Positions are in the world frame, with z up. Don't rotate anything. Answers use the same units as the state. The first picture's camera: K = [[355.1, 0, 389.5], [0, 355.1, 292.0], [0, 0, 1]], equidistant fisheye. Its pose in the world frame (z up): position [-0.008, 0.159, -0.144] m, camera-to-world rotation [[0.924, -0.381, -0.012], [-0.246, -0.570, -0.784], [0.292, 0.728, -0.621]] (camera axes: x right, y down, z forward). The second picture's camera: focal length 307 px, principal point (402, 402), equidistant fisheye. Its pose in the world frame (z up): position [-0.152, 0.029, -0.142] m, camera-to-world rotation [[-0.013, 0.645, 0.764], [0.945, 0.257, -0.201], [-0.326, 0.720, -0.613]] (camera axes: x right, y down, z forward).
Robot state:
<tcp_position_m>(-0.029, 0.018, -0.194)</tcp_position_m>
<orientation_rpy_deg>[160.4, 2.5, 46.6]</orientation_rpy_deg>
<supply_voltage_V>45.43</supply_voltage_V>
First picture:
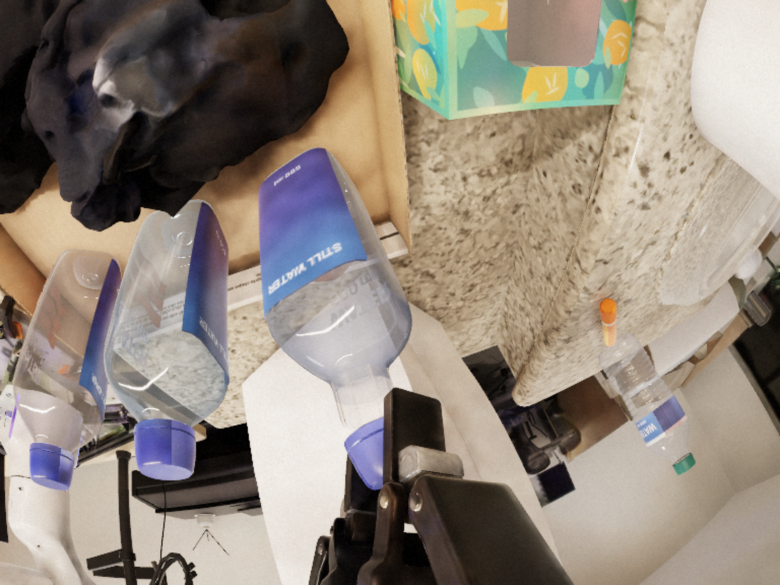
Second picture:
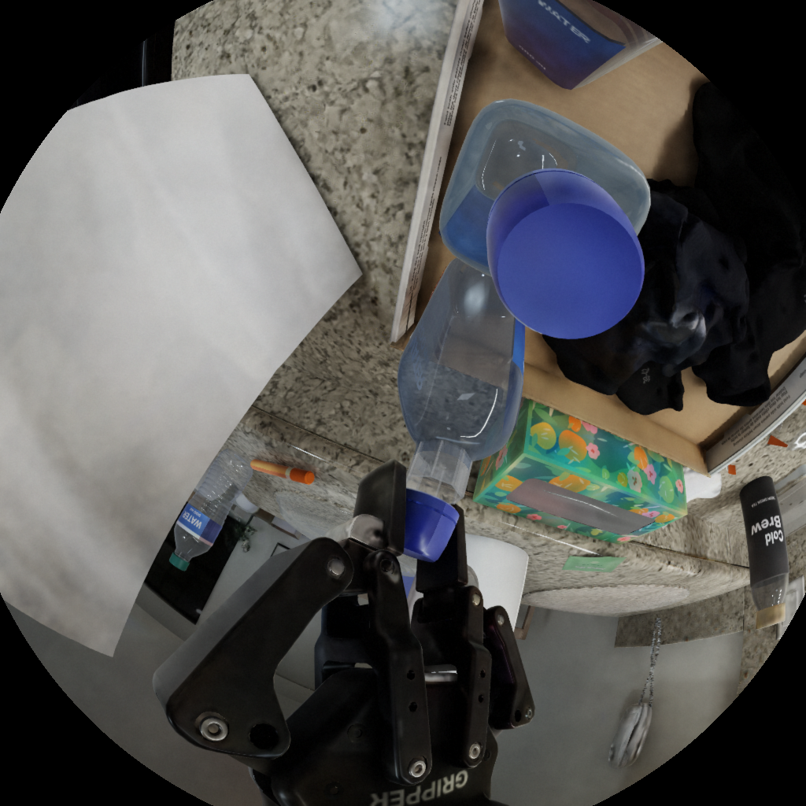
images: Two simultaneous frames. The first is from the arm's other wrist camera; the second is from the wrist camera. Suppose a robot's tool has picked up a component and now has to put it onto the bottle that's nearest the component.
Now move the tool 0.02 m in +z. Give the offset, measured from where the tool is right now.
(0.000, 0.000, 0.020)
